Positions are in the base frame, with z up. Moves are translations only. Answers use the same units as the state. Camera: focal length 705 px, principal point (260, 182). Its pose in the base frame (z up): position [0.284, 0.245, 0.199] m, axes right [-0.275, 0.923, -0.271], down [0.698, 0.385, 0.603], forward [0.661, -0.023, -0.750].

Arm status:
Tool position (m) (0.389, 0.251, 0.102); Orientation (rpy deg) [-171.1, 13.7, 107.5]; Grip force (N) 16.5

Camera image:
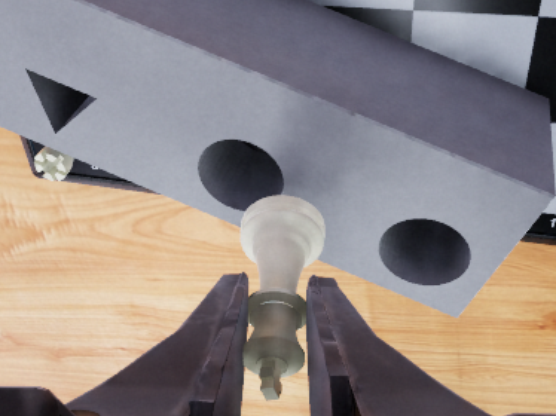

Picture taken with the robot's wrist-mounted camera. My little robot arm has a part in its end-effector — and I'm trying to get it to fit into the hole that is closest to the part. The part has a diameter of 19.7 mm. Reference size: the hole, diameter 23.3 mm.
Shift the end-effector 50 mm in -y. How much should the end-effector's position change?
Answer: (0.000, -0.050, 0.000)
